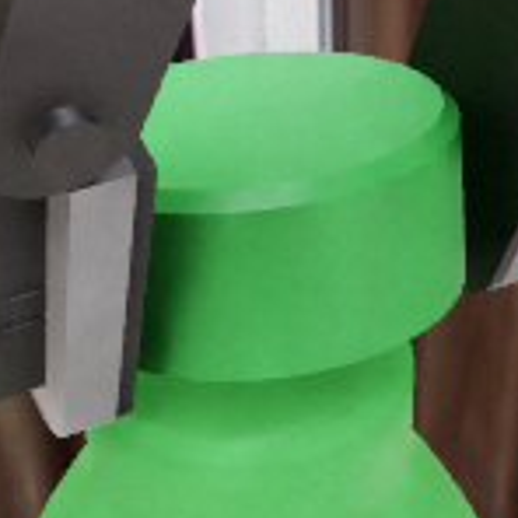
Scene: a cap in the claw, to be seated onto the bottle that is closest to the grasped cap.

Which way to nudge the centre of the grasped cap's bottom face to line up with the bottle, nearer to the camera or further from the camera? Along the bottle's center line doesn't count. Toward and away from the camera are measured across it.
Nearer
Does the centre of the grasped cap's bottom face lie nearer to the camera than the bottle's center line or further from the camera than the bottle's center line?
Further
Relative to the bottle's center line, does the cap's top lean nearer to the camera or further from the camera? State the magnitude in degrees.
8.5° further
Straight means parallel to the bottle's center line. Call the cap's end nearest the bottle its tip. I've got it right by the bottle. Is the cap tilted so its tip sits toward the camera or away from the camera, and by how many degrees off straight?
Tip toward the camera, 8.5°
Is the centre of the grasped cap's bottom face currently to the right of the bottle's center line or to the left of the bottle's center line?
Right
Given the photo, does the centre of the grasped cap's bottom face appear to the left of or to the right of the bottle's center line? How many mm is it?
2 mm right
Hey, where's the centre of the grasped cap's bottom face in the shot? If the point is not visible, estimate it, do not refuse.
(265, 280)
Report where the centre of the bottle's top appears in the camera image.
(245, 340)
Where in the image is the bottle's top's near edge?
(249, 450)
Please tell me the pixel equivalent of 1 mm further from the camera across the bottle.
6.0
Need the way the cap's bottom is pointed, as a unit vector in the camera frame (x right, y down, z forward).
[0.07, 0.84, 0.54]
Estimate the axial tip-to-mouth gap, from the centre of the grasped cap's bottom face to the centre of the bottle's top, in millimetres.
4
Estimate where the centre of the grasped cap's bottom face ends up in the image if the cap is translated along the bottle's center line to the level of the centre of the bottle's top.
(266, 316)
